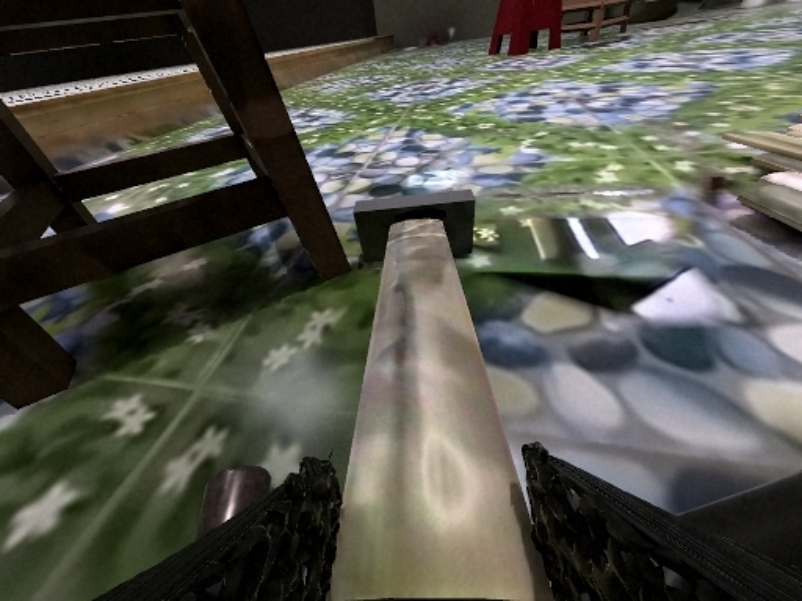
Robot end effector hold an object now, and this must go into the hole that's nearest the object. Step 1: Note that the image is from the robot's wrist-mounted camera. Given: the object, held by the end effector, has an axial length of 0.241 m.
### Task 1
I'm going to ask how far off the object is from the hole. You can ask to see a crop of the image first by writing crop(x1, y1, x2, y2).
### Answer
crop(290, 160, 500, 370)
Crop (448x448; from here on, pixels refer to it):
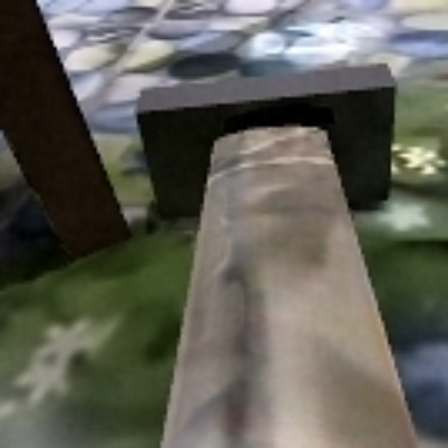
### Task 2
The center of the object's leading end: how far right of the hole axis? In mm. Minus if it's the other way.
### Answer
-4.6
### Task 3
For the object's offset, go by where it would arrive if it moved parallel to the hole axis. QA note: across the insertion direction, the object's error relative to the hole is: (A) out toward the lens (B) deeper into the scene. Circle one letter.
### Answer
B
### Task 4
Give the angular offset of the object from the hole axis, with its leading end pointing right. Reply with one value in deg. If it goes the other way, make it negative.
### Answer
0
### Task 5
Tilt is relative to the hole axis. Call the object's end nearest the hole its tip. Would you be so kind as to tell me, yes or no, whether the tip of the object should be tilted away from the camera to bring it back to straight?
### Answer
No
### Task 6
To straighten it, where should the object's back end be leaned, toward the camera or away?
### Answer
It should be leaned away from the camera.
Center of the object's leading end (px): [269, 138]
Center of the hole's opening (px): [279, 117]
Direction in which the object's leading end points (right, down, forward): [0.03, -0.53, 0.85]
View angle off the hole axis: 27°
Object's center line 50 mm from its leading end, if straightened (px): [274, 205]
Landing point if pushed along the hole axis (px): [268, 128]
